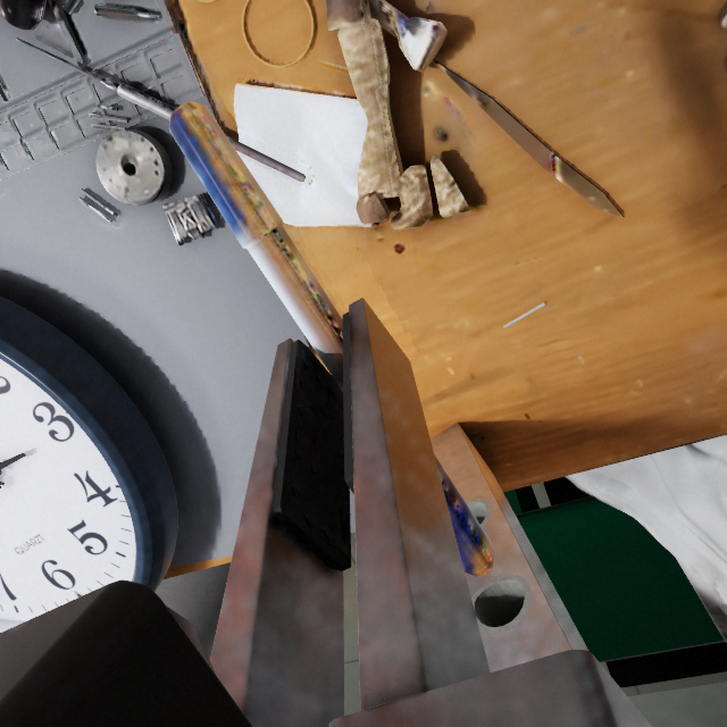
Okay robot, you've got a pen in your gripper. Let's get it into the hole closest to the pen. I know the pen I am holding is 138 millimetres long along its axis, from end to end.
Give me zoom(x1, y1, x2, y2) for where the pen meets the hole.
zoom(430, 500, 650, 720)
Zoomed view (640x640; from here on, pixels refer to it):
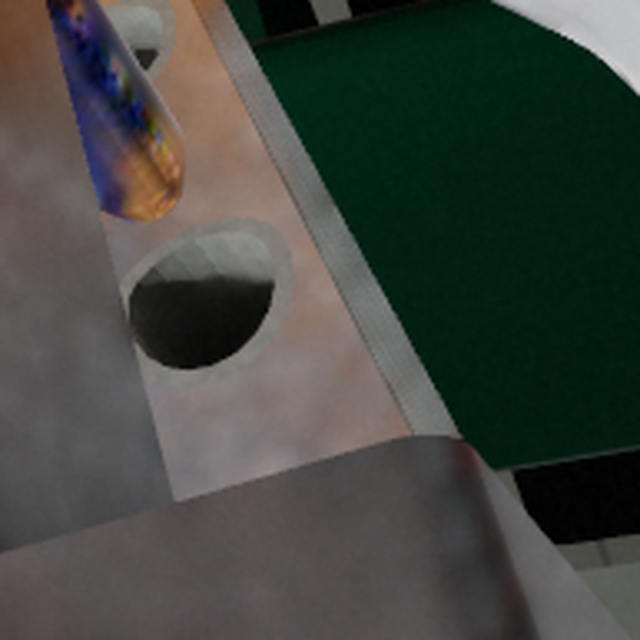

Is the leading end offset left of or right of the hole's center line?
Right

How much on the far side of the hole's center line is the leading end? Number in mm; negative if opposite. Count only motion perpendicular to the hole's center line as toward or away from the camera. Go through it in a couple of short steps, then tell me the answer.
Leading end at (147, 192), hole at (199, 296)
Gap along the axis ≈ 24.3 mm
Pushed straight in, it lands at (269, 353)
Its miss has a component of 88.2 px closer to the camera
Scale that way ≈ 7.43 px/mm
Offset = 88.2 / 7.43 = 11.9 mm
Final answer: -11.9
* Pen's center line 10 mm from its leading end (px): (99, 119)
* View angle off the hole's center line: 47°
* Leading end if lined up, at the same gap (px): (83, 143)
